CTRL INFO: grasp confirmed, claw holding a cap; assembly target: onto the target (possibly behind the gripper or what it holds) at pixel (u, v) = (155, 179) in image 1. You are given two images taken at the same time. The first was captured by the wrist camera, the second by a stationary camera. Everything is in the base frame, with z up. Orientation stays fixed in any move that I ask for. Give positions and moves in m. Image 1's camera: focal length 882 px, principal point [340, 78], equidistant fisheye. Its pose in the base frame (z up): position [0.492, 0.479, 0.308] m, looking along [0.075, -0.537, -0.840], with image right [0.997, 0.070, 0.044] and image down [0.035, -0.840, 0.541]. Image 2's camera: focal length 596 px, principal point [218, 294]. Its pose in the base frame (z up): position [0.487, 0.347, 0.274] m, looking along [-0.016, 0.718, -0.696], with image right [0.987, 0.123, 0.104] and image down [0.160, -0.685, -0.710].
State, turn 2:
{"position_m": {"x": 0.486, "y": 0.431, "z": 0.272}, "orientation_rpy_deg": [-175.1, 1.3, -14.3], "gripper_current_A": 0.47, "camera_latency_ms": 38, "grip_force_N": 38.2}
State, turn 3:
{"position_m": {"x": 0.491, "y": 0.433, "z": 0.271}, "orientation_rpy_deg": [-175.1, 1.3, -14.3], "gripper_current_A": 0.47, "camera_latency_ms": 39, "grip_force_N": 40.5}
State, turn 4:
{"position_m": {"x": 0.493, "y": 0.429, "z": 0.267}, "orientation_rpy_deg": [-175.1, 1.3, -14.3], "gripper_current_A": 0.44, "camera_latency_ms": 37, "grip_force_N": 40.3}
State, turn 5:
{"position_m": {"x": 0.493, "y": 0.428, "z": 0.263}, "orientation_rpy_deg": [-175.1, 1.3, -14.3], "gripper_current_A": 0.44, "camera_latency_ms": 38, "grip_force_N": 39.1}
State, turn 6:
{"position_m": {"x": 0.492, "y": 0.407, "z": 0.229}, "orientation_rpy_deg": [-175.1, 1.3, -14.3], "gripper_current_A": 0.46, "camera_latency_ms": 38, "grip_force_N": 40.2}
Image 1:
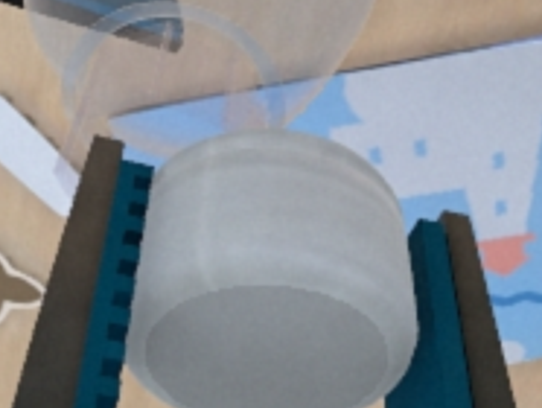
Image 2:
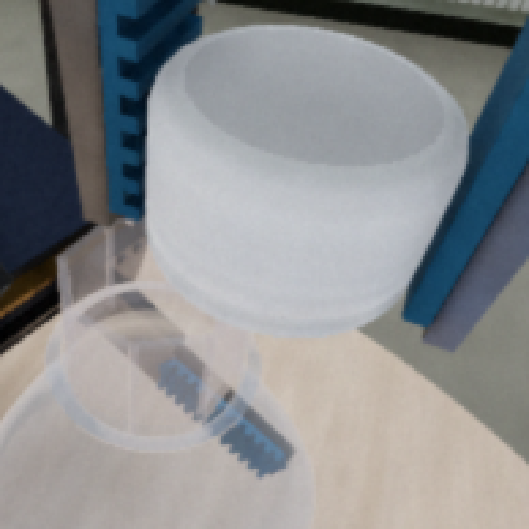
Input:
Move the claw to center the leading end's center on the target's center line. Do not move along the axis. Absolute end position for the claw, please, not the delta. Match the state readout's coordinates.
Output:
{"x": 0.477, "y": 0.406, "z": 0.229}
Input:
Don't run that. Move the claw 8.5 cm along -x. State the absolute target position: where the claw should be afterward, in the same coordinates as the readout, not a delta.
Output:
{"x": 0.407, "y": 0.407, "z": 0.229}
